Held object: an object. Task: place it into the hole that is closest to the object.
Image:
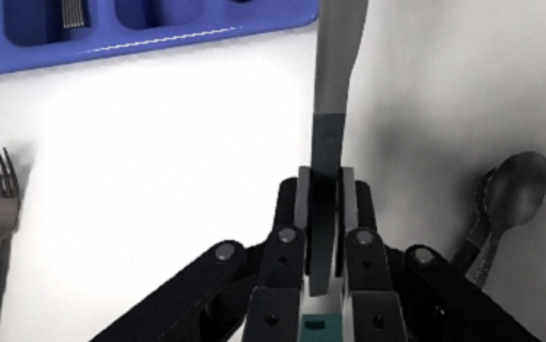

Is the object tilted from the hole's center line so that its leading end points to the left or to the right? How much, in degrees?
0°
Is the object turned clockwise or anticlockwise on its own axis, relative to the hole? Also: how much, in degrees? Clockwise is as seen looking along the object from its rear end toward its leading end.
Anticlockwise, 9°
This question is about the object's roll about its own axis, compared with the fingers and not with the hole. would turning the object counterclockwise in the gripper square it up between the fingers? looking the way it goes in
no
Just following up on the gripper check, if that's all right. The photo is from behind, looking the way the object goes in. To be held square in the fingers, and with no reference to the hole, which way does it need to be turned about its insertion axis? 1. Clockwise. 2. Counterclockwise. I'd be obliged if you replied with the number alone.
1
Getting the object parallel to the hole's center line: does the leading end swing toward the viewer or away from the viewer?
Away
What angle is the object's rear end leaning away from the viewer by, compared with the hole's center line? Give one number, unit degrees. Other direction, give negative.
2
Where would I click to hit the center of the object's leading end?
[318, 294]
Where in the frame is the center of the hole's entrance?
[315, 325]
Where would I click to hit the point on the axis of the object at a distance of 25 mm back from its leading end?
[320, 261]
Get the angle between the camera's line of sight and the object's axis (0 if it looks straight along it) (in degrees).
32°
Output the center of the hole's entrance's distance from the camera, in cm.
25.5 cm
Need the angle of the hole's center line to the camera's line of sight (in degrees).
27°
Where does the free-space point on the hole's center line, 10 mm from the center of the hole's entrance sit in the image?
[315, 314]
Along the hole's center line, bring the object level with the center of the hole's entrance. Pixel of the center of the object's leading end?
[316, 326]
